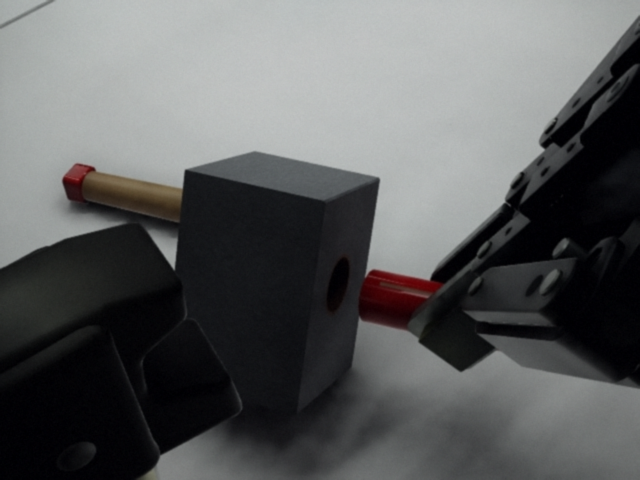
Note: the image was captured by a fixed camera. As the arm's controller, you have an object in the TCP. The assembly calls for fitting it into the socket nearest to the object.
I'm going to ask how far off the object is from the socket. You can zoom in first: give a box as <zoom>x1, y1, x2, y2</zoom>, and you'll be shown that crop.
<zoom>280, 220, 420, 360</zoom>
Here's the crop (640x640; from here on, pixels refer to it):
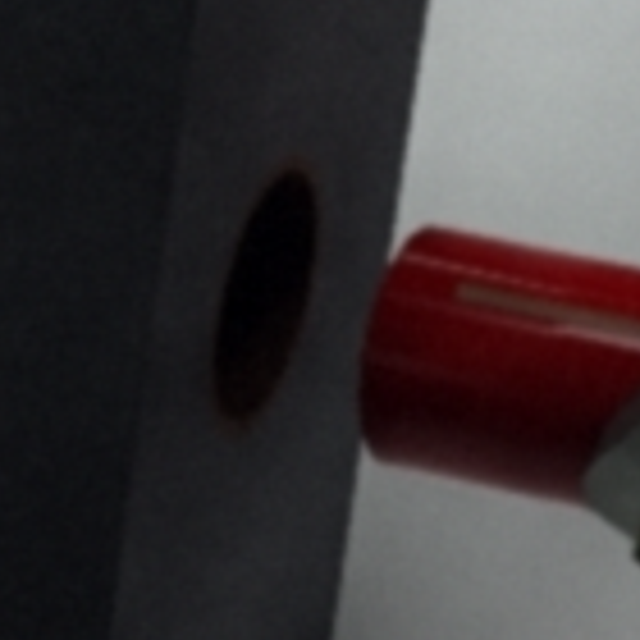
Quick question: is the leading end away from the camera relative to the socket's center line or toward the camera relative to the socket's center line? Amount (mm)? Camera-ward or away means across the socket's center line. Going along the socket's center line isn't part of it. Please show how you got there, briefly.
Leading end at (404, 344), socket at (266, 296)
Gap along the axis ≈ 7.0 mm
Pushed straight in, it lands at (302, 318)
Its miss has a component of 40.6 px away from the camera
Scale that way ≈ 4.94 px/mm
Offset = 40.6 / 4.94 = 8.2 mm
Final answer: away, 8.2 mm
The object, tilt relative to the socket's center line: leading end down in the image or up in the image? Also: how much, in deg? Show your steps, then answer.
Leading end at (404, 344)
10 mm back along its center line: (553, 376)
If it were straight, that would be at (554, 382)
The difference has a component of 5.7 px up in the image
At about 16.11 px/mm, that's 5.7 / 16.11 = 0.4 mm
Its tail end leans asin(0.4 / 10) = 2° that way, so its leading end points down in the image
Final answer: down, 2°
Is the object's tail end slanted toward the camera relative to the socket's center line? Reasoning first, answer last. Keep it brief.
If it were straight, the object would be seen about 73° from end-on
It's seen about 70° from end-on
Its tail end leans 73 - 70 = 3° toward the camera, so its leading end points away from the camera
Final answer: yes
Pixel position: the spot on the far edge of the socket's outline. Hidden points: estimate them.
(305, 306)
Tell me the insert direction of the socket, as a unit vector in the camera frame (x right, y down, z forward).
[-0.92, -0.22, 0.34]
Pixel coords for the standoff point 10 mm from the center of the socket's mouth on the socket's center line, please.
(417, 334)
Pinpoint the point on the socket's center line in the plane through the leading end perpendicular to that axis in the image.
(370, 322)
